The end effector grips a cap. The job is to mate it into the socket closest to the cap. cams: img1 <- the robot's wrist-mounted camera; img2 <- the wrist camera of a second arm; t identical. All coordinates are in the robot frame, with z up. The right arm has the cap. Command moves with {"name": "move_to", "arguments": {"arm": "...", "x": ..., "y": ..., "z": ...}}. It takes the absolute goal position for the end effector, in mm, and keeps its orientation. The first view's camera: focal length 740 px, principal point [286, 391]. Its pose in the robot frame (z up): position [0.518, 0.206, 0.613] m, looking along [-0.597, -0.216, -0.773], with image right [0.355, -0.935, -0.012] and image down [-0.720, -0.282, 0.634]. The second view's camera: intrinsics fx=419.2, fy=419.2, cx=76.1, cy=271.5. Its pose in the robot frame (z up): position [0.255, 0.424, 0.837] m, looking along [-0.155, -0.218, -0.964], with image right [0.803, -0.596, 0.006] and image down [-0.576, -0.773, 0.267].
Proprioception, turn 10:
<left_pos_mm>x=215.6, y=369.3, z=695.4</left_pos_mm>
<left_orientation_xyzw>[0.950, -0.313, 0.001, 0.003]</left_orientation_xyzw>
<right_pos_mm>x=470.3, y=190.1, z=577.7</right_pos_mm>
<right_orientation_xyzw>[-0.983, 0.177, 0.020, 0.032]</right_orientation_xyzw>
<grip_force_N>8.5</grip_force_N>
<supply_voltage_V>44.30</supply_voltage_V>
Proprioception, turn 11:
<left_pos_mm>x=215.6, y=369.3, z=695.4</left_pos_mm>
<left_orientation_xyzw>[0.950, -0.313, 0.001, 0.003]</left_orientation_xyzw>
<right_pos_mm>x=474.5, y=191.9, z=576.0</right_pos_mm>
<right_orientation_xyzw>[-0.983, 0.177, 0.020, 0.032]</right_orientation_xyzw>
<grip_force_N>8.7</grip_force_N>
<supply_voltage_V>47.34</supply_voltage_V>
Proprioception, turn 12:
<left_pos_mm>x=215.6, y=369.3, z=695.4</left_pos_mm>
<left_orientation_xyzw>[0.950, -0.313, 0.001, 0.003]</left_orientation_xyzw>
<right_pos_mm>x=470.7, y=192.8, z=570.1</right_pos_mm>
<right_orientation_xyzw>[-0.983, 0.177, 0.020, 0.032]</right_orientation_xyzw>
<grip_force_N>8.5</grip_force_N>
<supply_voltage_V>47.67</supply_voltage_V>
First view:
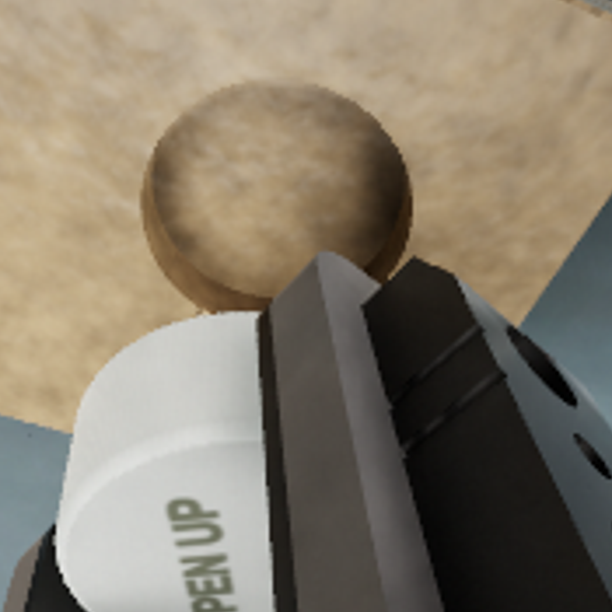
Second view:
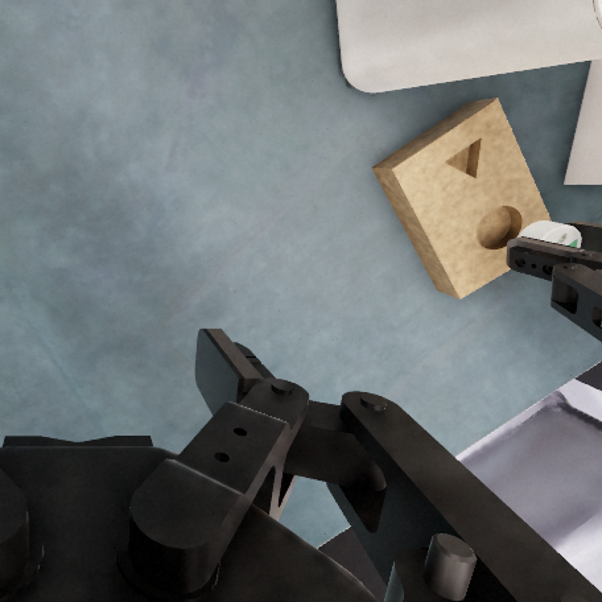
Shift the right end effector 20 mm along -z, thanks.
{"name": "move_to", "arguments": {"arm": "right", "x": 470.7, "y": 192.8, "z": 550.1}}
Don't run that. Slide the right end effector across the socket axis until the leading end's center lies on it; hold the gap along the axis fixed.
{"name": "move_to", "arguments": {"arm": "right", "x": 478.5, "y": 193.0, "z": 570.1}}
